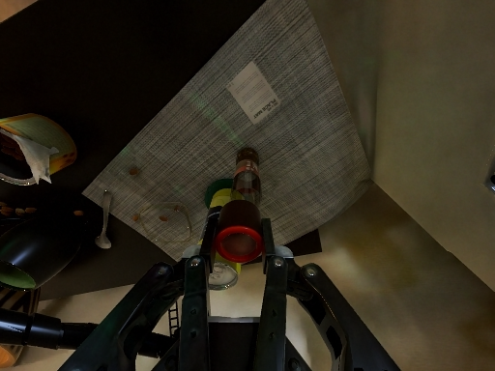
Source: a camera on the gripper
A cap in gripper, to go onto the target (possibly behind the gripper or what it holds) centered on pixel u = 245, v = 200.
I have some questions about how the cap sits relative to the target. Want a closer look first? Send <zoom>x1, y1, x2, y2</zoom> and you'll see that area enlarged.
<zoom>200, 170, 320, 290</zoom>
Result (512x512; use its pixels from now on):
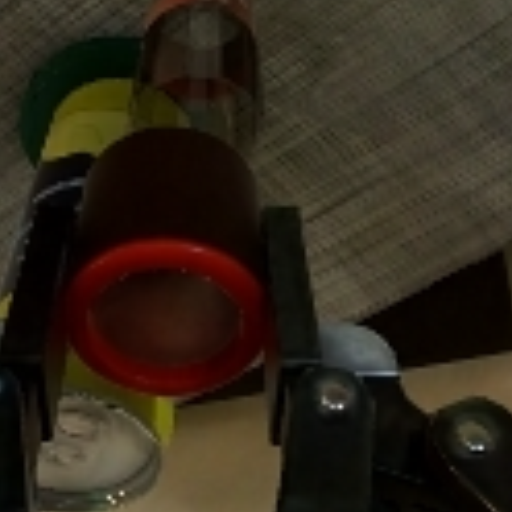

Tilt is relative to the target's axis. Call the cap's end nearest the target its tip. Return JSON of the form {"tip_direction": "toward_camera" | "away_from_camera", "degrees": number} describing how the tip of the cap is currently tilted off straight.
{"tip_direction": "away_from_camera", "degrees": 3}
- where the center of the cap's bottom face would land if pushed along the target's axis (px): [177, 139]
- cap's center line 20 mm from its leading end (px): [166, 263]
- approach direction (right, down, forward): [0.03, -0.53, 0.85]
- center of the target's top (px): [194, 129]
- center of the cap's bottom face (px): [171, 199]
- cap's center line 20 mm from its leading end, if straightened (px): [164, 267]

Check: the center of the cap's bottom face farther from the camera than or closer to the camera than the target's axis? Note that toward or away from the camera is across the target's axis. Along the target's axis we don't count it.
farther

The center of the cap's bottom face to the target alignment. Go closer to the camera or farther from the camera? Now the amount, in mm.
3.6 mm closer
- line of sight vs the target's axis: 37 deg
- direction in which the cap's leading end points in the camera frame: [0.01, -0.48, 0.88]
